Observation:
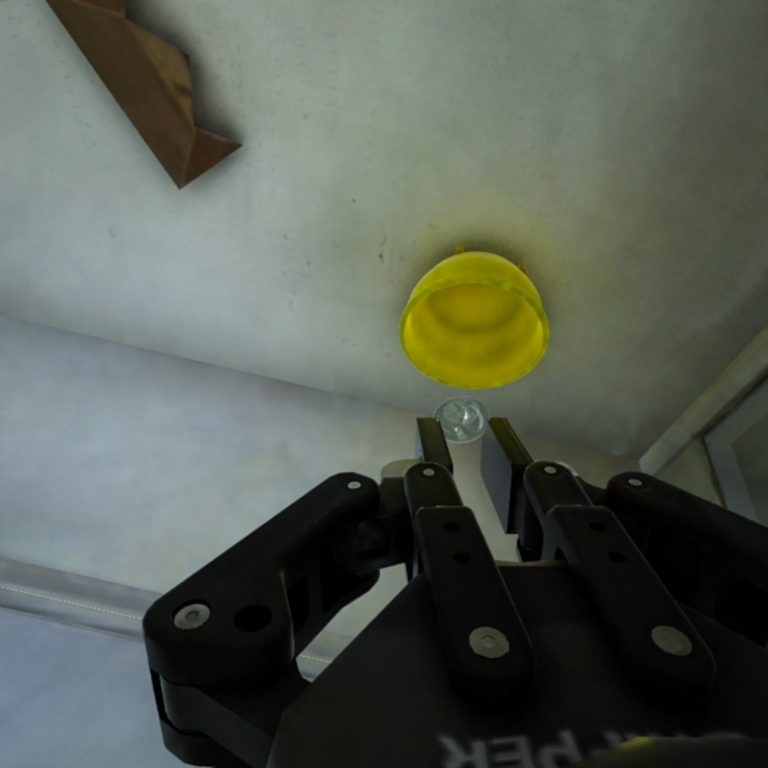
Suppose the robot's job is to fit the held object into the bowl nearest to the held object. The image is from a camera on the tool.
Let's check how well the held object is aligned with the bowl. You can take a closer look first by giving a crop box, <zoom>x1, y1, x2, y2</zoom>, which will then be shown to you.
<zoom>310, 200, 640, 530</zoom>
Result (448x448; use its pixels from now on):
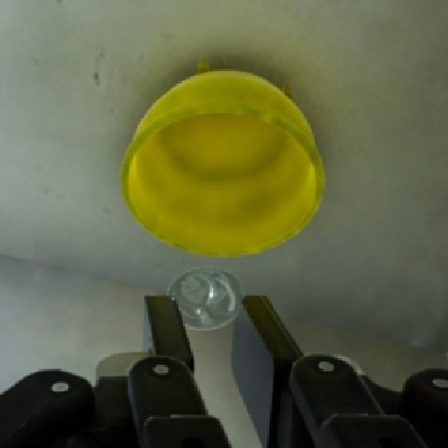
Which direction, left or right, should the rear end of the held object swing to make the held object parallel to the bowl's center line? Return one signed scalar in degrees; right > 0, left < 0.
-10
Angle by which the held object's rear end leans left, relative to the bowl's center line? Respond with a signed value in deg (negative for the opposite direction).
-10
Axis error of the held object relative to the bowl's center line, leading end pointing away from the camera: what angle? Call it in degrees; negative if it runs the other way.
+2
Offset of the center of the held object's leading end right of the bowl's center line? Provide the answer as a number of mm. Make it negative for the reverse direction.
-1.7
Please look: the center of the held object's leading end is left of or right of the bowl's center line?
left
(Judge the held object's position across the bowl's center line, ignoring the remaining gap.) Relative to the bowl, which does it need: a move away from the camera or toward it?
away
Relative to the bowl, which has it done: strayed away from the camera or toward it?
toward
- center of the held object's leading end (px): [204, 287]
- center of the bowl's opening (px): [219, 189]
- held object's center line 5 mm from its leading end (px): [206, 303]
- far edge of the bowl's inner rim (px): [213, 252]
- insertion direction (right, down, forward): [0.17, -0.73, 0.66]
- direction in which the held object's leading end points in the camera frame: [-0.01, -0.71, 0.71]
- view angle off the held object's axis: 49 degrees
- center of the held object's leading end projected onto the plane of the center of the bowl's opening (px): [214, 175]
